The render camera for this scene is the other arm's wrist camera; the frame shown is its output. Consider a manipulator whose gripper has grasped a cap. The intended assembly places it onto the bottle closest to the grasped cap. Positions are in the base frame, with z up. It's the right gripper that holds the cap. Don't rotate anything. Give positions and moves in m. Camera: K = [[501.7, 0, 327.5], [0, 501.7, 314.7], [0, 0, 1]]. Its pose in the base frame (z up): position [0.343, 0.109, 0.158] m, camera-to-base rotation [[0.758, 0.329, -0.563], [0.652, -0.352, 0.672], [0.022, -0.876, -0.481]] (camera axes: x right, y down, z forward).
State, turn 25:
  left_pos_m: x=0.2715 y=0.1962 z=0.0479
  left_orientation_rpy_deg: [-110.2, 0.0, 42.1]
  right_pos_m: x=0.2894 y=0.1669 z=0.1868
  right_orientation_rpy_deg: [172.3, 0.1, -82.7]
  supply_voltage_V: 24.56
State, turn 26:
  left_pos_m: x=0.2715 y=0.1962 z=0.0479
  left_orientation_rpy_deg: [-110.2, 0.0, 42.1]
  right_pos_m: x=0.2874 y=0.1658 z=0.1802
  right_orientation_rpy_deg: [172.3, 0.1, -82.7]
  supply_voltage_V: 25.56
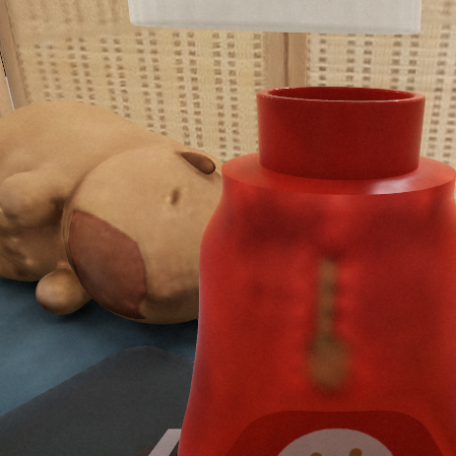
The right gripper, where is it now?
x=0.2874 y=0.1658 z=0.1802
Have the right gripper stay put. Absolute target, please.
x=0.2874 y=0.1658 z=0.1802
